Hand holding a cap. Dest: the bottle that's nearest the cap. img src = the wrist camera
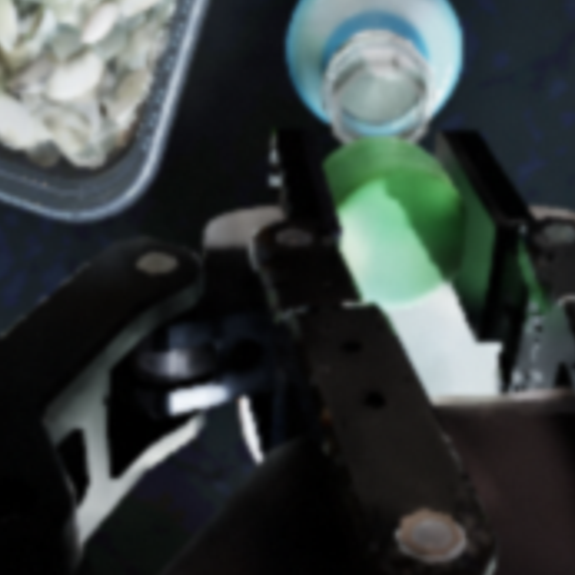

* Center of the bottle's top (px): (380, 114)
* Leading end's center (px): (376, 202)
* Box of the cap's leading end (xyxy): [307, 135, 444, 265]
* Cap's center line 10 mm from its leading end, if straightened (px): (377, 222)
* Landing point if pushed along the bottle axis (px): (374, 153)
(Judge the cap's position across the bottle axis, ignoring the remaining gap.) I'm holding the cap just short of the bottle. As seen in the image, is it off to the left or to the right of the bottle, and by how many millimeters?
To the left, 1.6 mm
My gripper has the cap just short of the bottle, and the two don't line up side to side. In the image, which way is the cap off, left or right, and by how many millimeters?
Left, 1.6 mm
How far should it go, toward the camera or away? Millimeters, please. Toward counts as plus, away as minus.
+8.3 mm
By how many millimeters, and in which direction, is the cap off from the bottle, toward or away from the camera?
8.3 mm away from the camera
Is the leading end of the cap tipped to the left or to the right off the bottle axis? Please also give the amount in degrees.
9.2° left
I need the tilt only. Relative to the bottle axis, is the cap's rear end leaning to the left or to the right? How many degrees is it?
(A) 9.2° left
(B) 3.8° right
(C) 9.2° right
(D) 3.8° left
C
